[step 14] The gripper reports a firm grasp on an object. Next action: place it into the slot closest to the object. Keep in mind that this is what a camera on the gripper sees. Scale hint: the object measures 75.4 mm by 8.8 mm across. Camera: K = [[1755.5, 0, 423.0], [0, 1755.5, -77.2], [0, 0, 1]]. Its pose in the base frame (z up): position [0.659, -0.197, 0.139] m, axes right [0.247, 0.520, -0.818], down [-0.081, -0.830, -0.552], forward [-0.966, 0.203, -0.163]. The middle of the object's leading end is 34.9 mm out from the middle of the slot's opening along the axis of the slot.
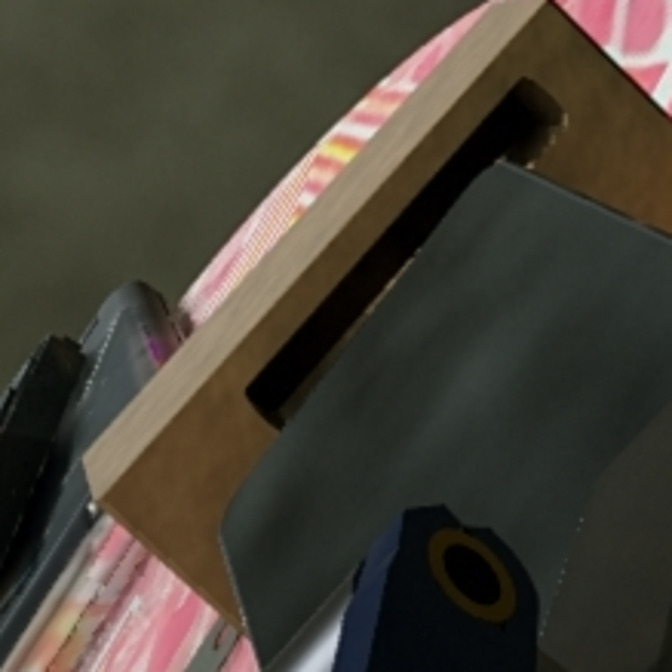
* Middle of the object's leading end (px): (373, 347)
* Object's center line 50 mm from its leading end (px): (439, 427)
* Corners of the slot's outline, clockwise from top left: (526, 70), (574, 118), (291, 444), (238, 395)
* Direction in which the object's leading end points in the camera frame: [-0.21, 0.02, 0.98]
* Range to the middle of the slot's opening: 33.2 cm
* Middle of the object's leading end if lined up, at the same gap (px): (462, 274)
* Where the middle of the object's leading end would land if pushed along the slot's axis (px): (331, 318)
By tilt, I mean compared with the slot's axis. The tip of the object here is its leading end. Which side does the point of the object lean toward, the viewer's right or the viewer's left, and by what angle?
The viewer's right, 2°
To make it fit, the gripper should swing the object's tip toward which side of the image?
Left
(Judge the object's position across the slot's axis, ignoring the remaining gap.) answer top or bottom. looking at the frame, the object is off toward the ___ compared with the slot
bottom
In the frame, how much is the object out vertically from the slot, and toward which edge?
11.4 mm, toward the bottom edge
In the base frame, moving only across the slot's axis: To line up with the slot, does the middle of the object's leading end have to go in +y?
Yes
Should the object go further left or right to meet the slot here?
right
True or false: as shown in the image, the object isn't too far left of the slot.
False
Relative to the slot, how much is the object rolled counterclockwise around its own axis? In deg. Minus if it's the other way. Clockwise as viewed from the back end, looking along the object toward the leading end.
+5
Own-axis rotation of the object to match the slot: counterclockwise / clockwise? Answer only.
Clockwise
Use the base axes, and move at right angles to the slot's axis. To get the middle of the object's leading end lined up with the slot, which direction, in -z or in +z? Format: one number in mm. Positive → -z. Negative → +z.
+6.6
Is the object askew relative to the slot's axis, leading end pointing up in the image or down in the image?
Up
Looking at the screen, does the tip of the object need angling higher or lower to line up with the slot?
Lower
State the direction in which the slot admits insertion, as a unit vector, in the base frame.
[-1.00, 0.00, 0.00]
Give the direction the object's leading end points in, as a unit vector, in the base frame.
[-1.00, 0.08, 0.00]
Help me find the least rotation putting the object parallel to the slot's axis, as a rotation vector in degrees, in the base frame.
[0, 0, 4]
